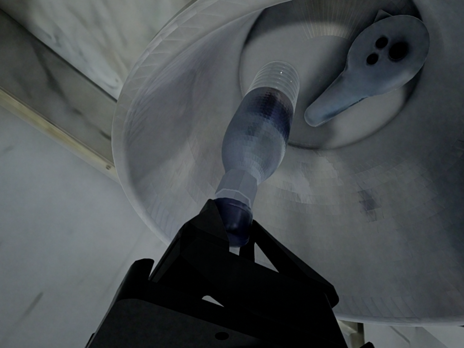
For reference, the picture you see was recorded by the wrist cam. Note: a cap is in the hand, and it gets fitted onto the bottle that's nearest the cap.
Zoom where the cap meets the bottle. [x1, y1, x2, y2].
[180, 160, 280, 260]
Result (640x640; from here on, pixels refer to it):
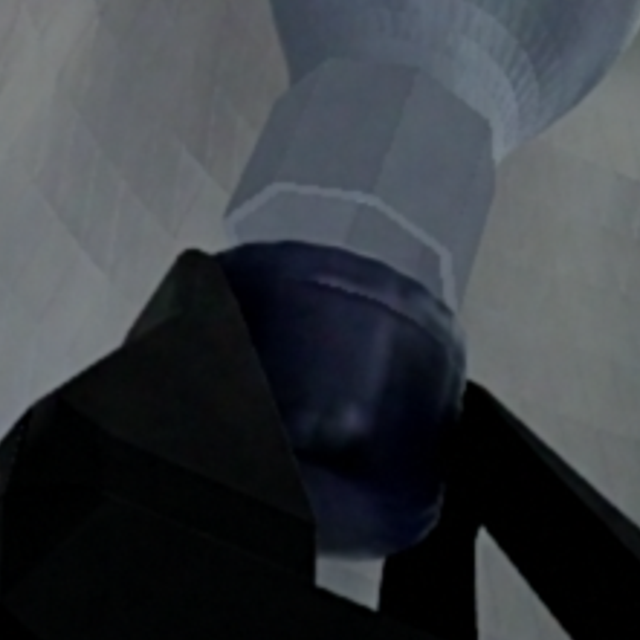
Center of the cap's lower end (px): (327, 313)
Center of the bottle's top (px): (340, 267)
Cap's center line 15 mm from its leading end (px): (298, 427)
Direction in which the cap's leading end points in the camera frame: [0.22, -0.75, 0.62]
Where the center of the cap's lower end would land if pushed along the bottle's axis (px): (334, 294)
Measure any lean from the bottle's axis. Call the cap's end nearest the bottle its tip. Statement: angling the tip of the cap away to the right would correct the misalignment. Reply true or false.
true
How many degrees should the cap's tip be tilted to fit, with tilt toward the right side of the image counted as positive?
5.0°
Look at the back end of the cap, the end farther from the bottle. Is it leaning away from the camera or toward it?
Away
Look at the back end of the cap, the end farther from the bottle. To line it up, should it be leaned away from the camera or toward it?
Toward it
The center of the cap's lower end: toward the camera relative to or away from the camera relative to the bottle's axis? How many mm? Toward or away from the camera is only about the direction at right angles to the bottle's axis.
Away, 5.4 mm
